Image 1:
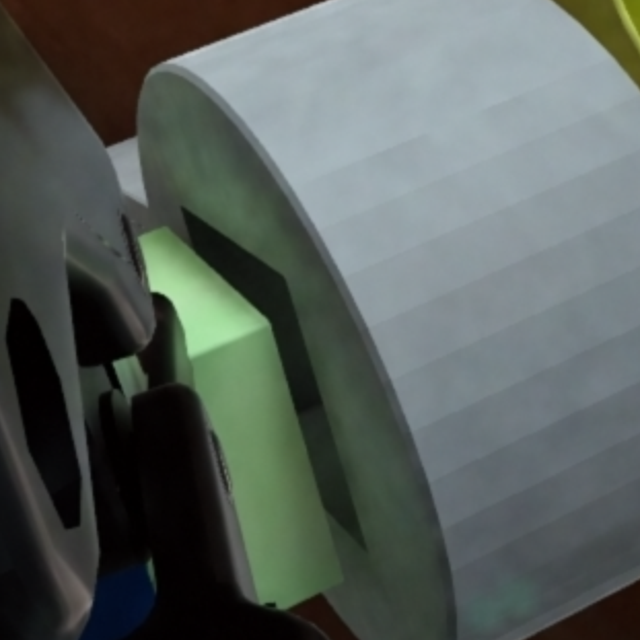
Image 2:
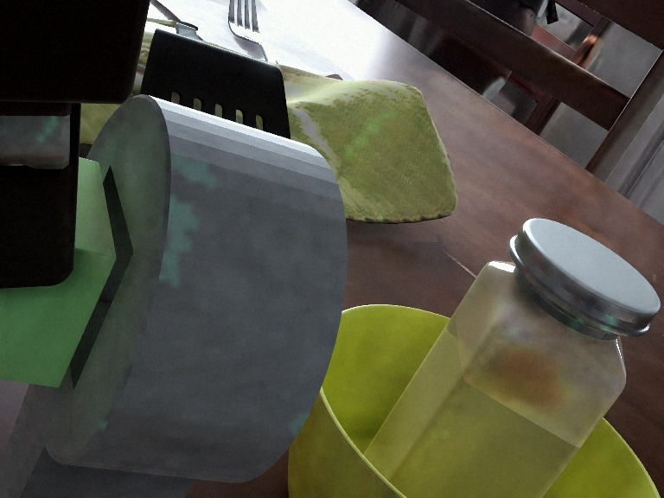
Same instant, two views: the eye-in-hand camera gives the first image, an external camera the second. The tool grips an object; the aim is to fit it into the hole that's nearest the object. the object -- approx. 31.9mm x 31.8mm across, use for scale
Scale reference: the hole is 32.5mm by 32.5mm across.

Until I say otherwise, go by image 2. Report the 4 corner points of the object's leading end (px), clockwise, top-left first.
(99, 161), (117, 258), (58, 389), (48, 283)
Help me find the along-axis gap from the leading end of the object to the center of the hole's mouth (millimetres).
3.1
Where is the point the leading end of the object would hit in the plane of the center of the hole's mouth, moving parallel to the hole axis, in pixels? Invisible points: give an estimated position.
(94, 275)
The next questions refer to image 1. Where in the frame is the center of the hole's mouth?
(266, 365)
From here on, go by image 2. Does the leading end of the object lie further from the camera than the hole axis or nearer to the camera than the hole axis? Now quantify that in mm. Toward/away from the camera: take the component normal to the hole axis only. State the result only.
1.8 mm nearer
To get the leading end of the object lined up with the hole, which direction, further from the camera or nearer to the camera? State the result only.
further
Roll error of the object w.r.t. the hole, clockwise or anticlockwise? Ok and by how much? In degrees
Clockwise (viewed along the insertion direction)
4° clockwise
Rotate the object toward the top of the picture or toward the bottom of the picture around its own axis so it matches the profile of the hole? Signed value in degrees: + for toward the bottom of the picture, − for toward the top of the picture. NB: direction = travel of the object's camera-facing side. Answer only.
-4
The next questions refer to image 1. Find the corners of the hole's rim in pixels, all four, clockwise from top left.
(179, 204), (285, 276), (369, 555), (252, 433)
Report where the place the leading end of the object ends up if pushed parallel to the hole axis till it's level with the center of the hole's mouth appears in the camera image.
(272, 379)
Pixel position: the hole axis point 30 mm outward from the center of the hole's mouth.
(21, 473)
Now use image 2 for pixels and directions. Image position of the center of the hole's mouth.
(92, 273)
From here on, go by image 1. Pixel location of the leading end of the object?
(248, 390)
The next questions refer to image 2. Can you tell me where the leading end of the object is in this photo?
(79, 272)
